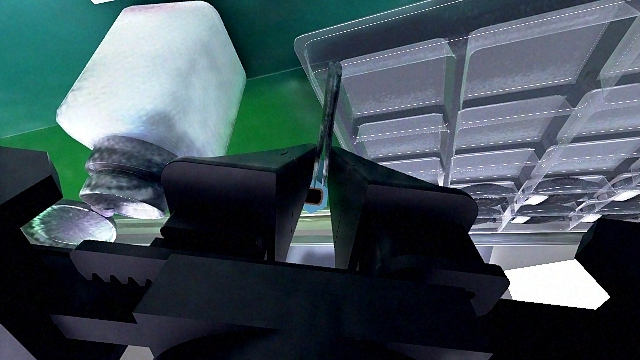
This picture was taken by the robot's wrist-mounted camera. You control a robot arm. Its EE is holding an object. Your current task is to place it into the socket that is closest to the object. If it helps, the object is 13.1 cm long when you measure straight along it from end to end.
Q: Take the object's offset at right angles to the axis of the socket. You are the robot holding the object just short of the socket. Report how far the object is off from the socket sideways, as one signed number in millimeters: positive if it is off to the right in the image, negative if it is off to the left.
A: +4.5 mm
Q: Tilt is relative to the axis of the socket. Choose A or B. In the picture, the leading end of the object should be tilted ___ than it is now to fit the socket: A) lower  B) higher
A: B
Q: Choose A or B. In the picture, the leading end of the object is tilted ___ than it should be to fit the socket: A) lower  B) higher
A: A
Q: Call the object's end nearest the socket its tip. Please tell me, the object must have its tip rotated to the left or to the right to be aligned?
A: To the right.
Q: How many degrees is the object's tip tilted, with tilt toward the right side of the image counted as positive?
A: -1.7°
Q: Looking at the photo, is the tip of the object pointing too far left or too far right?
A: It's pointing too far left.
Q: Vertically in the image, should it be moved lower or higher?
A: Lower
